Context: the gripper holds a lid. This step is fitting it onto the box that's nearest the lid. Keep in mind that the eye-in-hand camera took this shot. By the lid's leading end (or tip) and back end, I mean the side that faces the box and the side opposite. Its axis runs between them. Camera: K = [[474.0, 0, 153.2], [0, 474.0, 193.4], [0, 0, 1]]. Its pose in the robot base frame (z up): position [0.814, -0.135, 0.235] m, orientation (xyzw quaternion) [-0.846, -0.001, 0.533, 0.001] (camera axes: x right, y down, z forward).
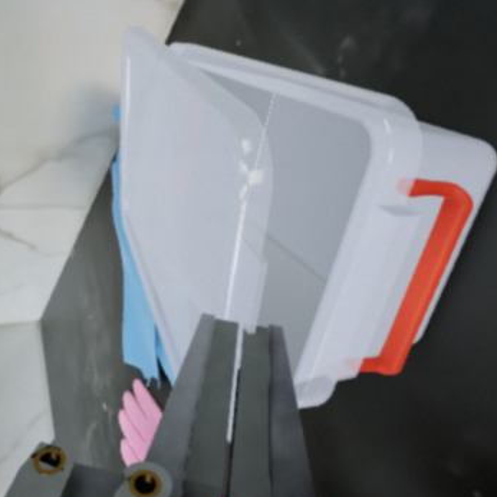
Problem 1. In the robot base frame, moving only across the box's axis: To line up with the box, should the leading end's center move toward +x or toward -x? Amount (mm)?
-x, 1.1 mm
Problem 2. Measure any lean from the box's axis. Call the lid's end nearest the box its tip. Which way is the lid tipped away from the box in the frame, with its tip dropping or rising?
rising
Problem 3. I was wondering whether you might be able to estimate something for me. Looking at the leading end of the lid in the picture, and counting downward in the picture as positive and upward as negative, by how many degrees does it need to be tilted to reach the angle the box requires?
+4°
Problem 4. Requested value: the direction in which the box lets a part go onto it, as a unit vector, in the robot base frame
[0.00, 0.00, -1.00]
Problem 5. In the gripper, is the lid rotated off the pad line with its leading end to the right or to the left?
right
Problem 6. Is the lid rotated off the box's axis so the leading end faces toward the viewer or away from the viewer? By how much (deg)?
toward, 13°
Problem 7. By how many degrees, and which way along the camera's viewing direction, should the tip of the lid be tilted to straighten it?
13° away from the camera
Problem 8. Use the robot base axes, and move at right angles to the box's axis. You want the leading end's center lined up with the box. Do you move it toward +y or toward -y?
+y
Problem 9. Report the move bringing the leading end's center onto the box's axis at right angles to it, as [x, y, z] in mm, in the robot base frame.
[-1.1, 2.1, 0.0]
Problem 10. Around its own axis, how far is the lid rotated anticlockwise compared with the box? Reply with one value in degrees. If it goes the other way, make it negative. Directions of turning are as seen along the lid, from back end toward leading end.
-4
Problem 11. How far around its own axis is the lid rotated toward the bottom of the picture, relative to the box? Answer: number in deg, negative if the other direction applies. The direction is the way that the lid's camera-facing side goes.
4
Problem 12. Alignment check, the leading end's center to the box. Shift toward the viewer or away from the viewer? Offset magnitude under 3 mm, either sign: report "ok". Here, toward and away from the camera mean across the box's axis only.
ok
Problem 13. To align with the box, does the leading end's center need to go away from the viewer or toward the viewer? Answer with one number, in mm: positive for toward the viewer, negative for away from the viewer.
-1.1
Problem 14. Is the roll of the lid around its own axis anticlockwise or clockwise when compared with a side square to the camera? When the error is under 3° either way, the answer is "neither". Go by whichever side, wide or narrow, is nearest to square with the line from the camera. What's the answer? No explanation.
clockwise
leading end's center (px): (170, 195)
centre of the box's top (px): (212, 191)
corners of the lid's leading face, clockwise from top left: (134, 21), (283, 132), (224, 466), (130, 217)
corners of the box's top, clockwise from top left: (156, 37), (434, 115), (306, 448), (125, 222)
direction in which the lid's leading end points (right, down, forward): [0.97, -0.07, 0.22]
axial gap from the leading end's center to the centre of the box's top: 26.9 mm
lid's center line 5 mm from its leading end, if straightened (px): (161, 195)
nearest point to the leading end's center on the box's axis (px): (169, 191)
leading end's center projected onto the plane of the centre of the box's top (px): (213, 195)
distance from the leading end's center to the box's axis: 2.4 mm
